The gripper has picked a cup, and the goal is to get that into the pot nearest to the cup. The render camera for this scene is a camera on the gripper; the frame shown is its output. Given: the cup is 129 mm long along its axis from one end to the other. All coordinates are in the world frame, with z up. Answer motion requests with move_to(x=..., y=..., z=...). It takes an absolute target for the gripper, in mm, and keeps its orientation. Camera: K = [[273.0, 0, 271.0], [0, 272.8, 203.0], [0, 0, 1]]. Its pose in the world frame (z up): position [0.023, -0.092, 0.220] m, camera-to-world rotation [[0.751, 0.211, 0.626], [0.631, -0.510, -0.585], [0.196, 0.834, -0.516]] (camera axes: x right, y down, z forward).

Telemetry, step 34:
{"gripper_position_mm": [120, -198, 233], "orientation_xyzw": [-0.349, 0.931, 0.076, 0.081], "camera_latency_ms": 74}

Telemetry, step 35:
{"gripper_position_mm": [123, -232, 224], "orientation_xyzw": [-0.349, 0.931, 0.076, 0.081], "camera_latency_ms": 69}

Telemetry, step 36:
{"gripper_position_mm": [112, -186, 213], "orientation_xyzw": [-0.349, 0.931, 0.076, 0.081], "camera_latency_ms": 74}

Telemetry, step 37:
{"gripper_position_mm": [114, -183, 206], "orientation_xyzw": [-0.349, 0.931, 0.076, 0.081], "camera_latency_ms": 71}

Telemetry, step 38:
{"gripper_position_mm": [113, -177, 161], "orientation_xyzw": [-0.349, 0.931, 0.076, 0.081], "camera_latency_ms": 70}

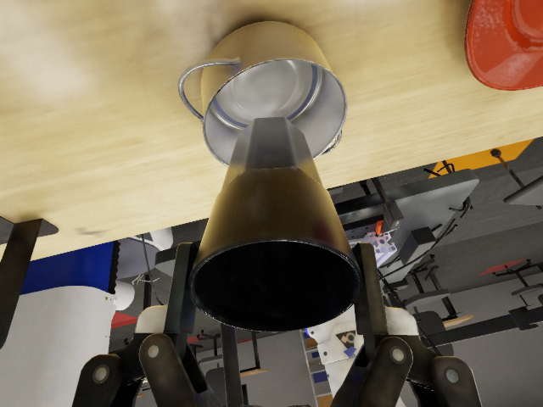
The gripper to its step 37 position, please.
move_to(x=114, y=-183, z=206)
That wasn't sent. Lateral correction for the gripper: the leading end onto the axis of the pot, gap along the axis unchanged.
move_to(x=114, y=-167, z=161)
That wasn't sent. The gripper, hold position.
move_to(x=113, y=-177, z=161)
